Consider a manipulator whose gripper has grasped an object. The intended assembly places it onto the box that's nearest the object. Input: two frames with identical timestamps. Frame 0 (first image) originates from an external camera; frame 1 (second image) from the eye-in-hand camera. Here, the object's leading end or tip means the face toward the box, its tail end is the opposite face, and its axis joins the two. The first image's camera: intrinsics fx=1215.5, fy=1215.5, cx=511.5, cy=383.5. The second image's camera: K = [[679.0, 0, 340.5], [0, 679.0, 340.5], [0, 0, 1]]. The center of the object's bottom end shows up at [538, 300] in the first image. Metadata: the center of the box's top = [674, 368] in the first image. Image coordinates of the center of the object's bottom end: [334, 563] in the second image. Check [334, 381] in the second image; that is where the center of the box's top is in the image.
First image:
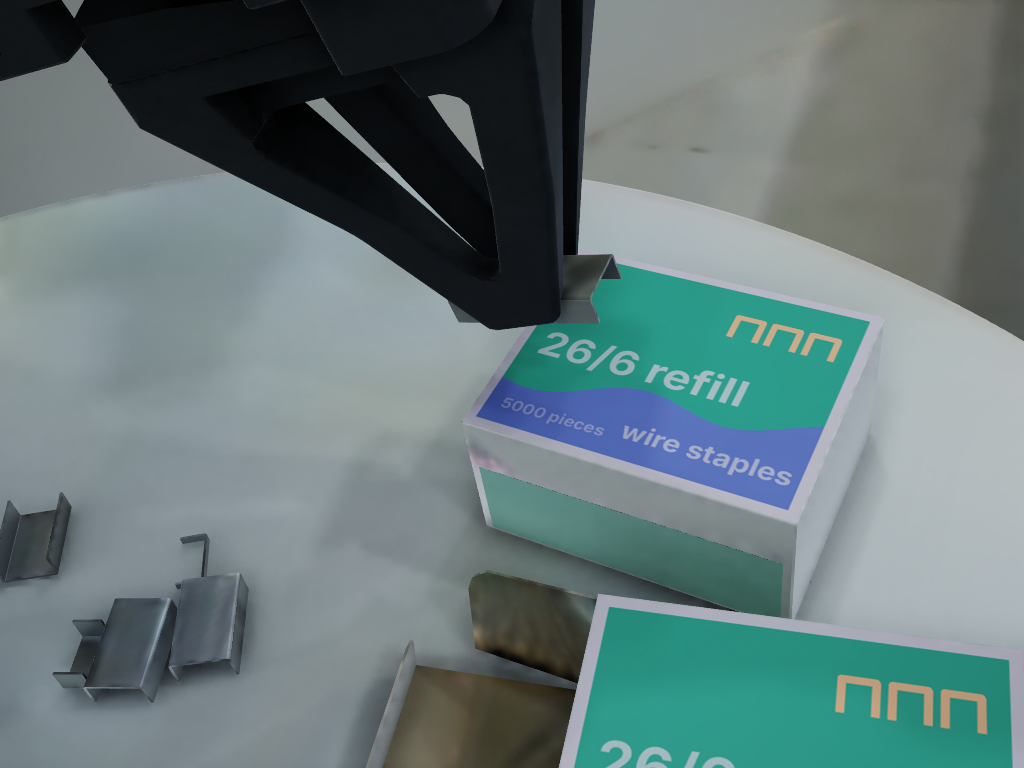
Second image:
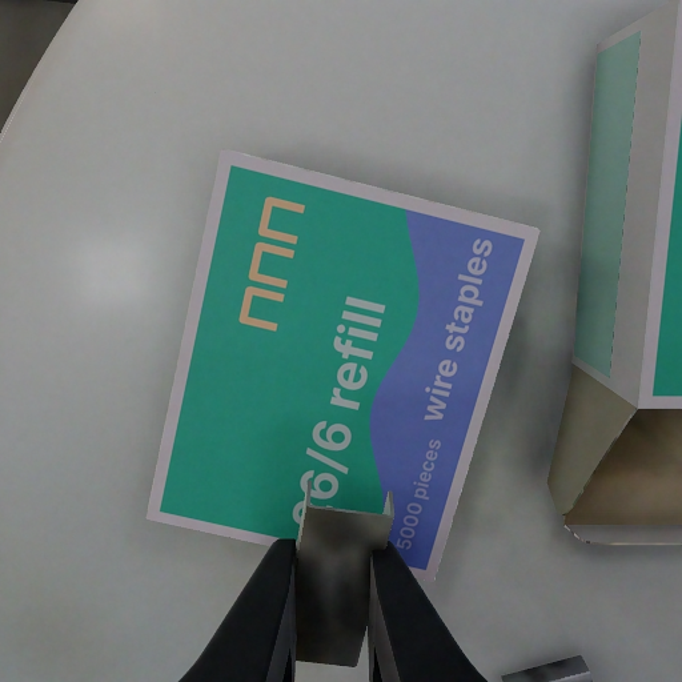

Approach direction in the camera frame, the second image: [-0.01, -0.21, 0.98]
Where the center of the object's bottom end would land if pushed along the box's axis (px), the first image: [548, 358]
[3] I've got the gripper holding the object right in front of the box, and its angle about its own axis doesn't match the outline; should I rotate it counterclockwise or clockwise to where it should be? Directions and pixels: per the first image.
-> Rotate it 4.7° clockwise.
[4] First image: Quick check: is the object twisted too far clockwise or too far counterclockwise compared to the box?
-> counterclockwise
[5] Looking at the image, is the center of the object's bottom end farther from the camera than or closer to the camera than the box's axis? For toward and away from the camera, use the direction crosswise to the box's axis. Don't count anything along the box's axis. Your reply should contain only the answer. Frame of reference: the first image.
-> Farther
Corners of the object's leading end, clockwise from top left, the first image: [483, 278], [621, 276], [599, 323], [458, 322]
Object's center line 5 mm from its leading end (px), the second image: [333, 587]
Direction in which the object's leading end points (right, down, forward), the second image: [0.00, -0.43, 0.90]
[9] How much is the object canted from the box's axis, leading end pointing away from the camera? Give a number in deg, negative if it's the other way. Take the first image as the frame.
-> -3.9
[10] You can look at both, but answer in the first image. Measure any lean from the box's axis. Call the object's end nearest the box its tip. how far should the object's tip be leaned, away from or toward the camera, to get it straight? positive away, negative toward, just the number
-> +3.9°
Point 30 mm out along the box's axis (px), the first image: [668, 249]
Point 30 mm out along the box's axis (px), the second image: [335, 443]
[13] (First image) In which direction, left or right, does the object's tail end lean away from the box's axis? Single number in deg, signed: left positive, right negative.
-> 13.0
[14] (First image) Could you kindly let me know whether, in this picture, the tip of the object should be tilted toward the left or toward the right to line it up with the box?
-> The tip should be tilted toward the left.
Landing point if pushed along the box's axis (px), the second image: [334, 516]
